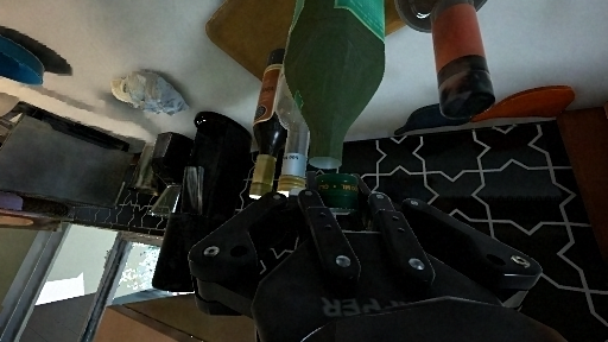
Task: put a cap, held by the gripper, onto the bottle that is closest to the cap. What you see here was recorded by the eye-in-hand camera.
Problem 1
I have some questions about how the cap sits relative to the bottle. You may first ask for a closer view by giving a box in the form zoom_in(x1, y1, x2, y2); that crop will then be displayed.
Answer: zoom_in(280, 130, 400, 250)
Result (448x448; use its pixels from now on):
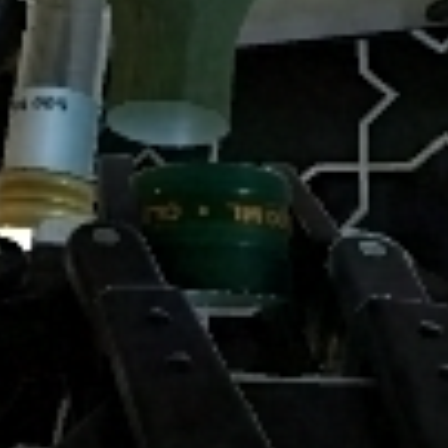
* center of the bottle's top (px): (166, 124)
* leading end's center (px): (207, 180)
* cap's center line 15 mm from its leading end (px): (207, 256)
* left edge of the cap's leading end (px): (127, 178)
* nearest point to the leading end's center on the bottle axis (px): (161, 180)
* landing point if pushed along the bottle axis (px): (211, 123)
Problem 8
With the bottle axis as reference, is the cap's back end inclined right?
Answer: yes
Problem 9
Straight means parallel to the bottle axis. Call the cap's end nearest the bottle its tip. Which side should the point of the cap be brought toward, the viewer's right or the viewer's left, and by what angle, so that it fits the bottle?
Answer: The viewer's right, 4°
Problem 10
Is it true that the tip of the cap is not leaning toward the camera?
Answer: No
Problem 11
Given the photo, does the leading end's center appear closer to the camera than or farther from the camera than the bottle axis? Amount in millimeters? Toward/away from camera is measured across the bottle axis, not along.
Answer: Can't tell exactly from this view: probably between 10.0 mm closer and 0.0 mm. I'd look again from closer, or from another side.
